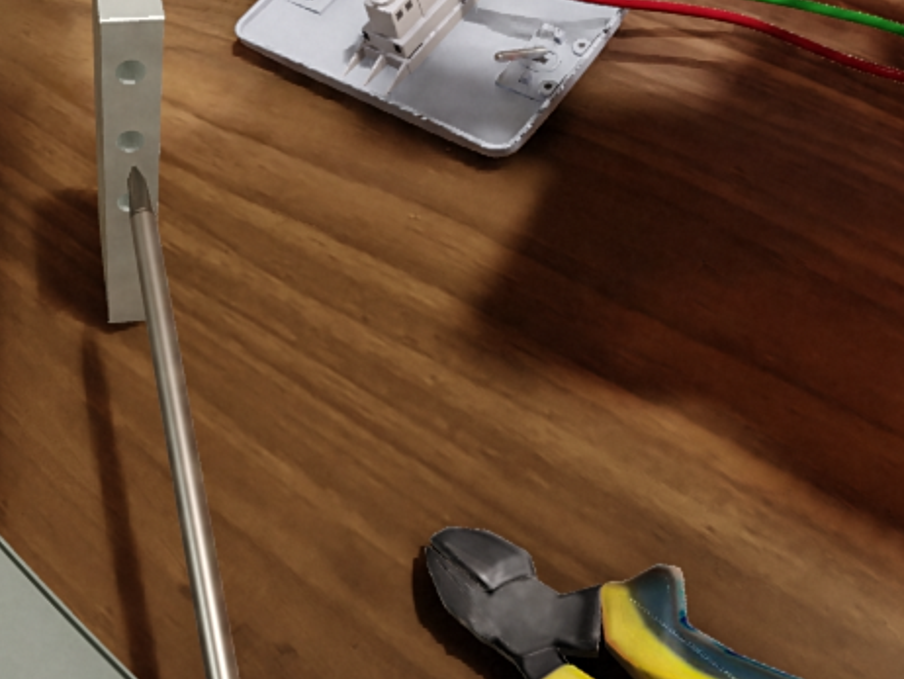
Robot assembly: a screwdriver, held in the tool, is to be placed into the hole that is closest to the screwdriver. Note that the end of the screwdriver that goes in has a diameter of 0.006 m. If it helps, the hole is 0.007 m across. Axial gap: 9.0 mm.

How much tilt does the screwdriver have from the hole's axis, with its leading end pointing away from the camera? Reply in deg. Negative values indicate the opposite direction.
-8
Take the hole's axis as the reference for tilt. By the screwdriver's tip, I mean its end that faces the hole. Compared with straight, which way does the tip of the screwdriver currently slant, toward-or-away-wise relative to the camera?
Toward the camera
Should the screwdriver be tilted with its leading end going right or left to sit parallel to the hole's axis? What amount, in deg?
1° right
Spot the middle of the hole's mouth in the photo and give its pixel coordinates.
[130, 141]
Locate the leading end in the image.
[134, 167]
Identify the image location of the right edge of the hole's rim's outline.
[145, 139]
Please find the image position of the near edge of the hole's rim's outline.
[129, 130]
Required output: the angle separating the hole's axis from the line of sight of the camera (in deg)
43
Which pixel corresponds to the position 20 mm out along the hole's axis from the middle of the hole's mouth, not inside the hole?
[138, 201]
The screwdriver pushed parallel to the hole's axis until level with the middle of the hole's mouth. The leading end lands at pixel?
[130, 141]
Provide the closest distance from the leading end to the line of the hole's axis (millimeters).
0.1
